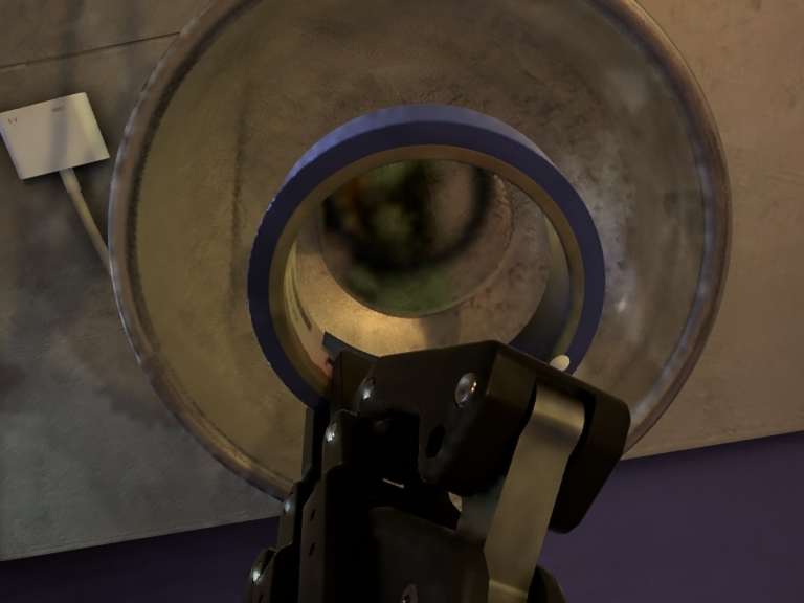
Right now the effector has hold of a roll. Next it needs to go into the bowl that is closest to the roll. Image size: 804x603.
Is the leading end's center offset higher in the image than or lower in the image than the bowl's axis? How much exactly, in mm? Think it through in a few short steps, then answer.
Leading end at (423, 266), bowl at (422, 267)
Gap along the axis ≈ 13.8 mm
Pushed straight in, it lands at (420, 256)
Its miss has a component of 11.8 px toward the top of the picture
Scale that way ≈ 3.06 px/mm
Offset = 11.8 / 3.06 = 3.9 mm
Answer: Higher, 3.9 mm
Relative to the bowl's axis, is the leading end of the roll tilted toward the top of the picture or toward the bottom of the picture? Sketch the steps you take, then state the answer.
Leading end at (423, 266)
20 mm back along its center line: (425, 295)
If it were straight, that would be at (426, 284)
The difference has a component of 10.8 px toward the bottom of the picture
At about 3.57 px/mm, that's 10.8 / 3.57 = 3.0 mm
Its tail end leans asin(3.0 / 20) = 9° that way, so its leading end points toward the top of the picture
Answer: Up
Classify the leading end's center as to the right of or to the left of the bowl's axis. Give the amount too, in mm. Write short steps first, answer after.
Leading end at (423, 266), bowl at (422, 267)
Gap along the axis ≈ 13.8 mm
Pushed straight in, it lands at (420, 256)
Its miss has a component of 1.5 px left
Scale that way ≈ 3.14 px/mm
Offset = 1.5 / 3.14 = 0.5 mm
Answer: Left, 0.5 mm
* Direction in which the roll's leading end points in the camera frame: [-0.01, -0.43, 0.90]
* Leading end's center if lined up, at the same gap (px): (424, 279)
